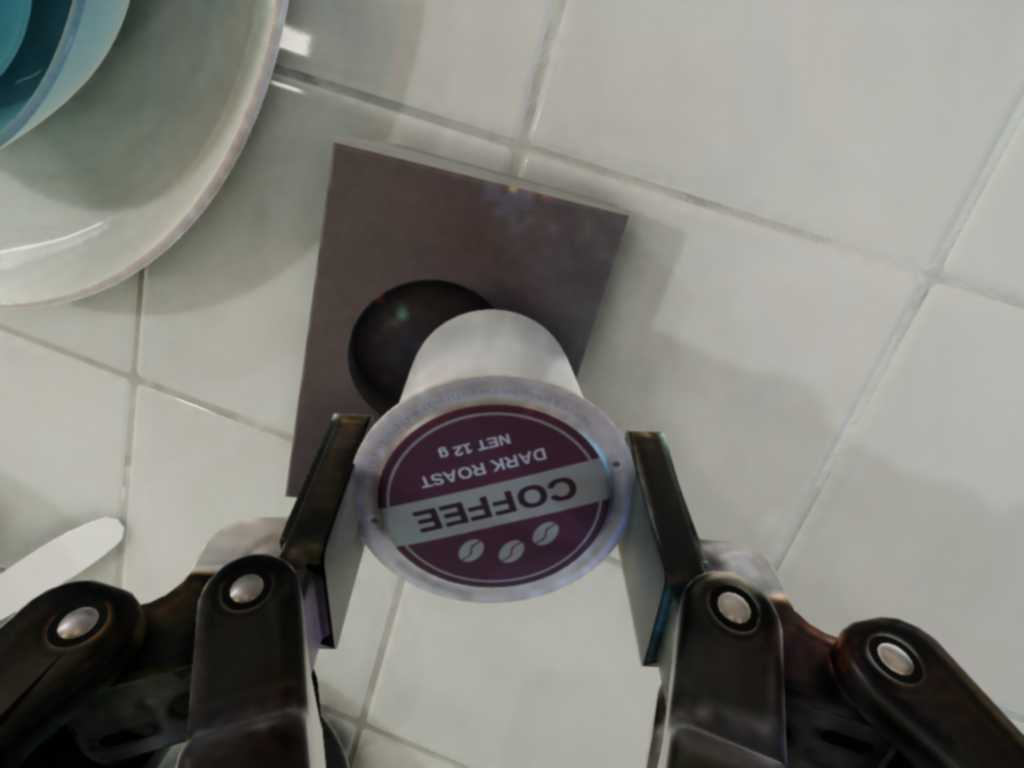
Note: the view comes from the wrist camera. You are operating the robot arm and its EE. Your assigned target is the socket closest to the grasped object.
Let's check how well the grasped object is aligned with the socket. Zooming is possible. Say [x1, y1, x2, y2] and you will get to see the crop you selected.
[220, 110, 710, 600]
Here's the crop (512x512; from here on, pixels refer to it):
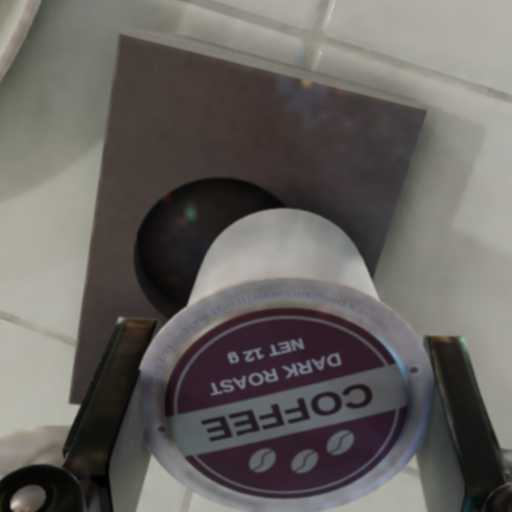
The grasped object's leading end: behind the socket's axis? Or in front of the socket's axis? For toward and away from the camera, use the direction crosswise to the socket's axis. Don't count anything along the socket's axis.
Behind
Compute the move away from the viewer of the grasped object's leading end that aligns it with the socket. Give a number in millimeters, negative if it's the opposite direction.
-5
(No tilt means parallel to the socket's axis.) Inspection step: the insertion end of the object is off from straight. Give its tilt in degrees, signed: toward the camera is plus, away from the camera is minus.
3°
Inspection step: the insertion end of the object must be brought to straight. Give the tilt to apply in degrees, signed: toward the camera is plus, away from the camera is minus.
-3°
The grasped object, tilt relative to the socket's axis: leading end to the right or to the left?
Right
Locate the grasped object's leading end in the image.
(283, 281)
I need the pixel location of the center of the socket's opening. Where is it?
(220, 259)
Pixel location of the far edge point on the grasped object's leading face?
(294, 348)
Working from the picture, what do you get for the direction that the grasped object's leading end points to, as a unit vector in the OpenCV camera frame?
[-0.04, -0.48, 0.87]
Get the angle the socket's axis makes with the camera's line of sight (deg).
23°
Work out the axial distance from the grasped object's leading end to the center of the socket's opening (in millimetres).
9 mm
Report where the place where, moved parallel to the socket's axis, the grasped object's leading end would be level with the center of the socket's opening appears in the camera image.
(278, 266)
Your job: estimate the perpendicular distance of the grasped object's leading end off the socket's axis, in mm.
14 mm
